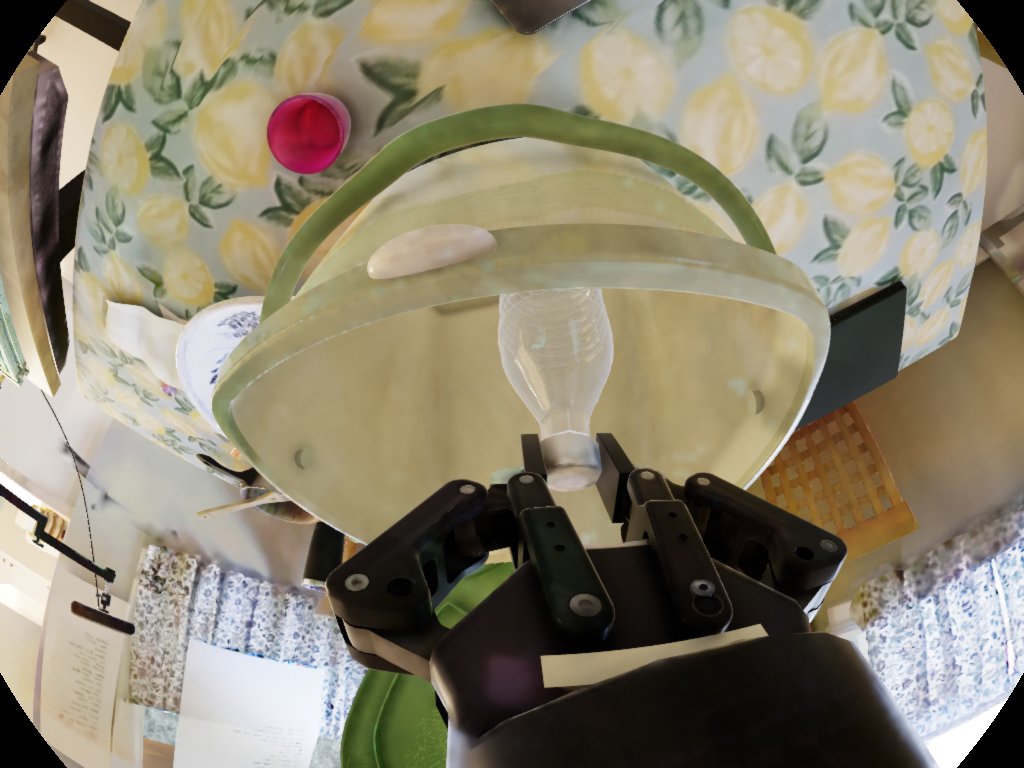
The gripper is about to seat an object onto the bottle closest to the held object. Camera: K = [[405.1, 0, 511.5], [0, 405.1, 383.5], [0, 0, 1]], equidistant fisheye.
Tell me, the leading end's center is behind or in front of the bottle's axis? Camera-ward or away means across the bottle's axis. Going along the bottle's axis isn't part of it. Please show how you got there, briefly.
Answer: Leading end at [566, 449], bottle at [566, 443]
Gap along the axis ≈ 8.4 mm
Pushed straight on, it lands at [564, 432]
Its miss has a component of 11.7 px toward the viewer
Scale that way ≈ 1.16 px/mm
Offset = 11.7 / 1.16 = 10.1 mm
Answer: In front
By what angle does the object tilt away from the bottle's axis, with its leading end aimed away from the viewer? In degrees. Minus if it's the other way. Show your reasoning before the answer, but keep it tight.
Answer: Leading end at [566, 449]
10 mm back along its center line: [568, 470]
If it were straight, that would be at [568, 470]
The difference has a component of 0.1 px away from the viewer
At about 1.09 px/mm, that's 0.1 / 1.09 = 0.1 mm
Its rear end leans asin(0.1 / 10) = 1° that way, so its leading end points toward the viewer
Answer: -1
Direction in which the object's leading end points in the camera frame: [-0.01, -0.78, 0.62]
